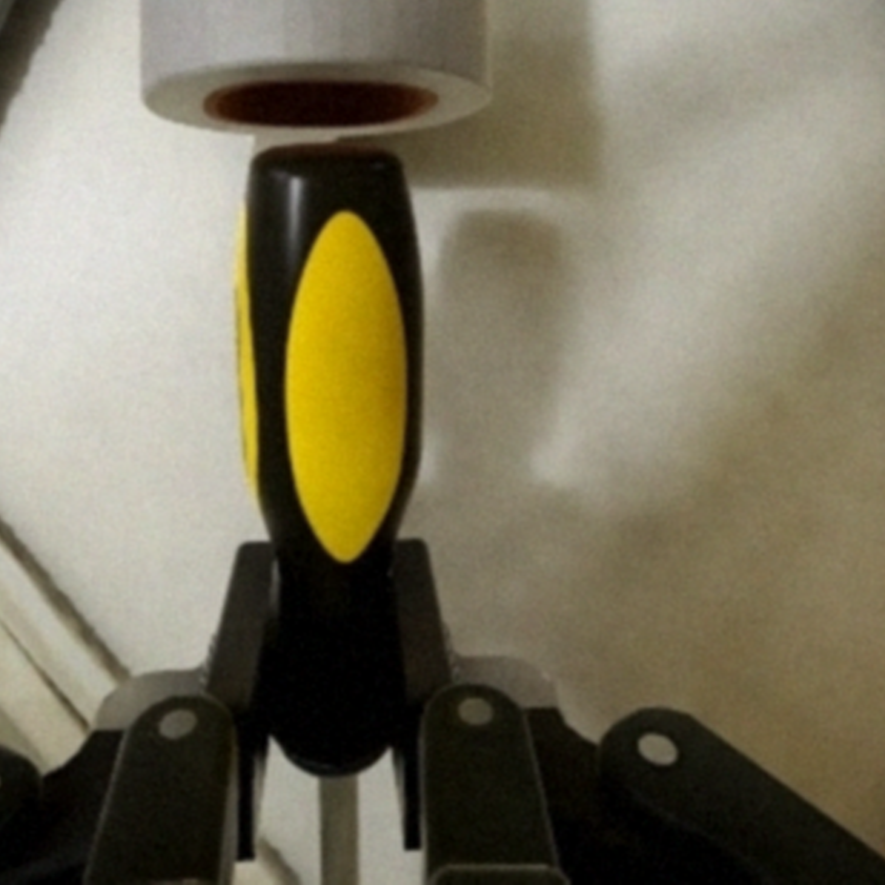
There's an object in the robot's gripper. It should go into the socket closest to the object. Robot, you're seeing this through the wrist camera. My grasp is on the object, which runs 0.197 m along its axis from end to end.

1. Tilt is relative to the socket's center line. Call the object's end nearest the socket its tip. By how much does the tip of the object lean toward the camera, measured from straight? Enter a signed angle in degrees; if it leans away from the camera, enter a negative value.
15°
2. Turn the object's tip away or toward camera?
away
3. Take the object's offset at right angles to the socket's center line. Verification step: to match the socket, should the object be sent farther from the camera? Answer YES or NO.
YES
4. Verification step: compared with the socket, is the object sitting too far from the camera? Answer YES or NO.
NO
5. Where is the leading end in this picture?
(326, 143)
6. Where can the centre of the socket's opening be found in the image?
(320, 107)
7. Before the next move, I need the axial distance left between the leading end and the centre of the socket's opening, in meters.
0.0070
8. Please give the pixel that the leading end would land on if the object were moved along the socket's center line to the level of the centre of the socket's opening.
(325, 95)
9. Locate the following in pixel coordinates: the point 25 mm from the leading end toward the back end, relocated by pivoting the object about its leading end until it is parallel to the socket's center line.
(330, 320)
